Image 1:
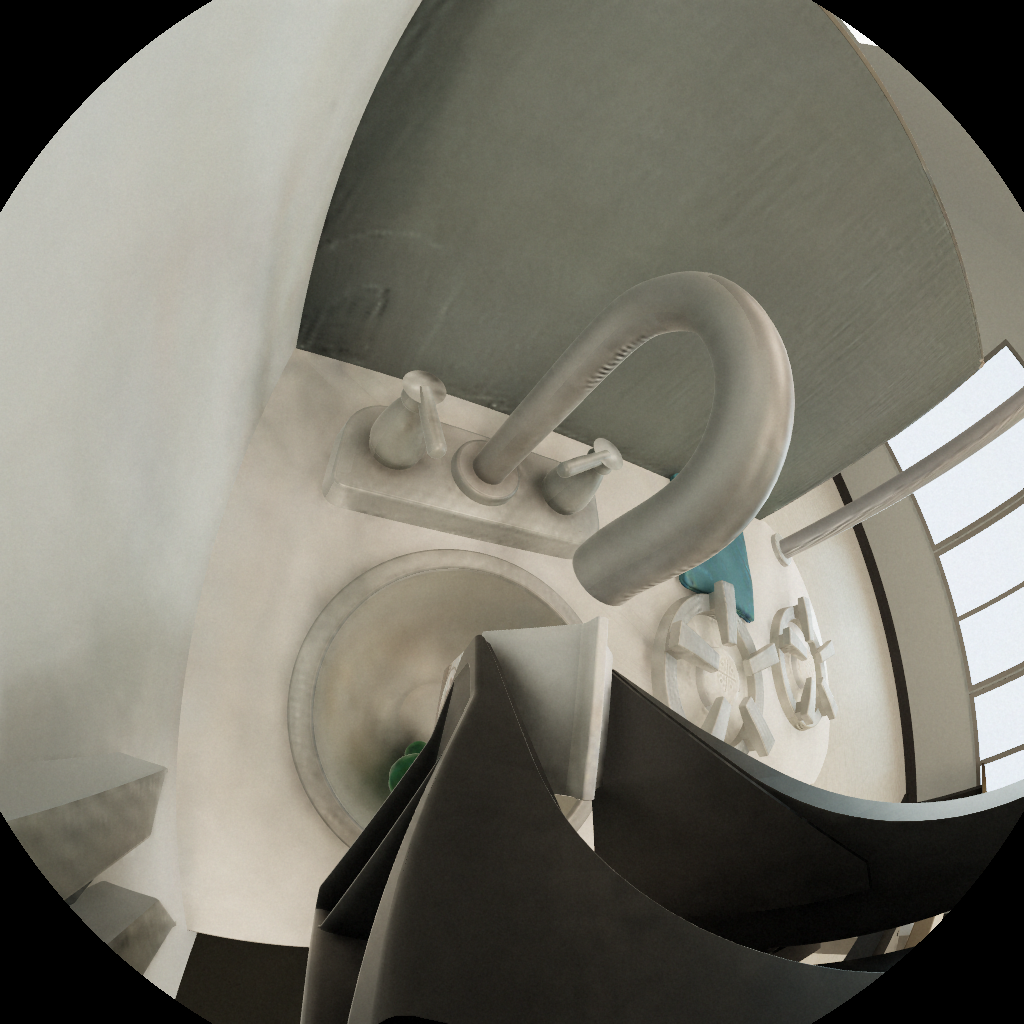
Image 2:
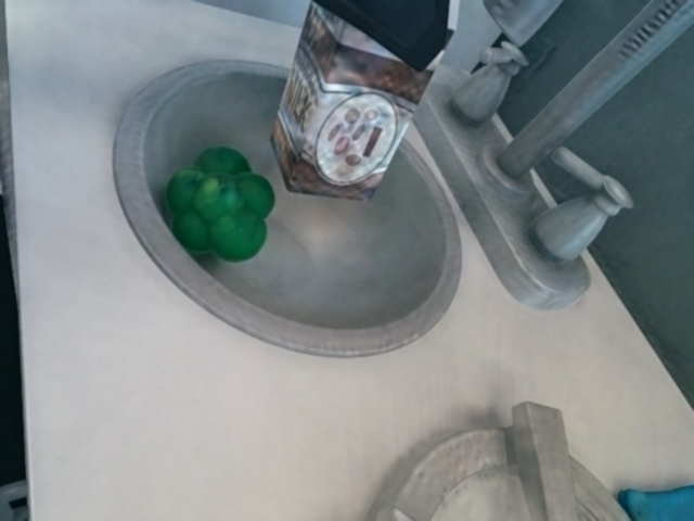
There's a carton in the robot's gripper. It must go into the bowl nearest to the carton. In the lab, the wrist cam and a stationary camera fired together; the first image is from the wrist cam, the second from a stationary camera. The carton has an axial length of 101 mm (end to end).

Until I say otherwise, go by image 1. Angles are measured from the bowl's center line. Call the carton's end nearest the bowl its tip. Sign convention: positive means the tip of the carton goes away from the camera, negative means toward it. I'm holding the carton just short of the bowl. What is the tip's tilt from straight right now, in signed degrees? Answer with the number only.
12.6

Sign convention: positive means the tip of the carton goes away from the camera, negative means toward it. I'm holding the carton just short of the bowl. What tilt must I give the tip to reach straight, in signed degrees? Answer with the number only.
-12.6

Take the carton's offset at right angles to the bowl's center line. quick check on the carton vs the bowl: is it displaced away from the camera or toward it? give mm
toward the camera, 2 mm

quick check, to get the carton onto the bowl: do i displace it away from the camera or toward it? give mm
away from the camera, 2 mm

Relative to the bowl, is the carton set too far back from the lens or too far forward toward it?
Too far forward toward the lens, 2 mm.

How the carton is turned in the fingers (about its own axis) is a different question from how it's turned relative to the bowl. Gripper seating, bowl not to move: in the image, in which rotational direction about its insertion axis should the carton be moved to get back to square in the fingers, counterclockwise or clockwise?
Clockwise

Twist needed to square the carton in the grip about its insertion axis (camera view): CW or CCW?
CW
